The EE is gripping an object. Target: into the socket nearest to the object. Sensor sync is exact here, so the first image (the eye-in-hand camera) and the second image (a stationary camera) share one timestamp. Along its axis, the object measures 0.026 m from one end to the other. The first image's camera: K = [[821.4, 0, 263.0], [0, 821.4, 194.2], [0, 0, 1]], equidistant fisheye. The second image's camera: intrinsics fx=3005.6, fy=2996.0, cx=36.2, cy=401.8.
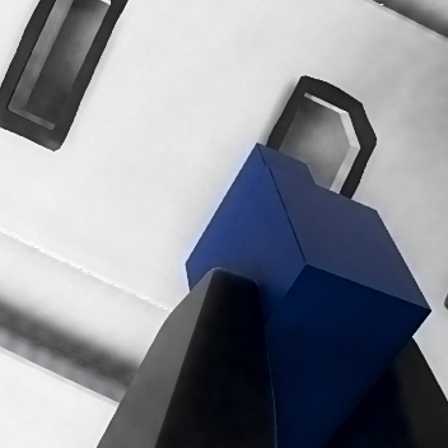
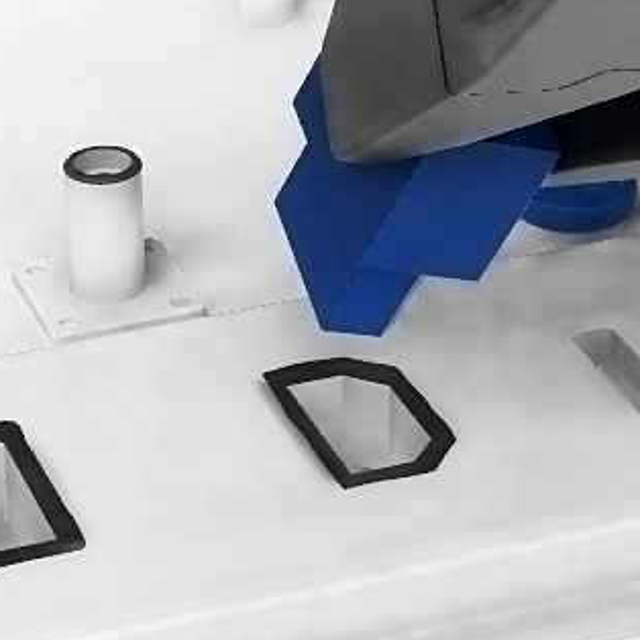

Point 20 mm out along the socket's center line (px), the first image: (326, 181)
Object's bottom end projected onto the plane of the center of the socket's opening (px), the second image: (335, 463)
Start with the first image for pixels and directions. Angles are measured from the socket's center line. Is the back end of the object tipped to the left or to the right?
right
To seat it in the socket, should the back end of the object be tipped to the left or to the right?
left
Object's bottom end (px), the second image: (336, 269)
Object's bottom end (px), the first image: (252, 218)
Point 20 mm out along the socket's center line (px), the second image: (365, 234)
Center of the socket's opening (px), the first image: (310, 170)
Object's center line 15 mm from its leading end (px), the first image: (279, 303)
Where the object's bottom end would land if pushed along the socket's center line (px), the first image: (249, 199)
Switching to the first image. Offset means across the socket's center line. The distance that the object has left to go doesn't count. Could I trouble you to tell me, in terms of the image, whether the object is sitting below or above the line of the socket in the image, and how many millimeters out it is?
Below, 3.9 mm
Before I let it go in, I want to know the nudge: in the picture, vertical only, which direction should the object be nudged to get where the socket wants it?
Up
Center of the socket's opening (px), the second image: (363, 416)
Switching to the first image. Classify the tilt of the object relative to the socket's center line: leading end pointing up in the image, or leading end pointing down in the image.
Up
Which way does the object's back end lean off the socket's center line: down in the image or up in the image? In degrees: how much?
25.0° down
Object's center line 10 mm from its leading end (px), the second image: (383, 190)
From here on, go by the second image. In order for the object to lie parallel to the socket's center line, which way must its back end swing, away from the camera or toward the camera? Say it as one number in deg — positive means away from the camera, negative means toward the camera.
11.3
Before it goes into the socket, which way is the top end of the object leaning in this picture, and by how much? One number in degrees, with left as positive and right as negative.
-24.3°
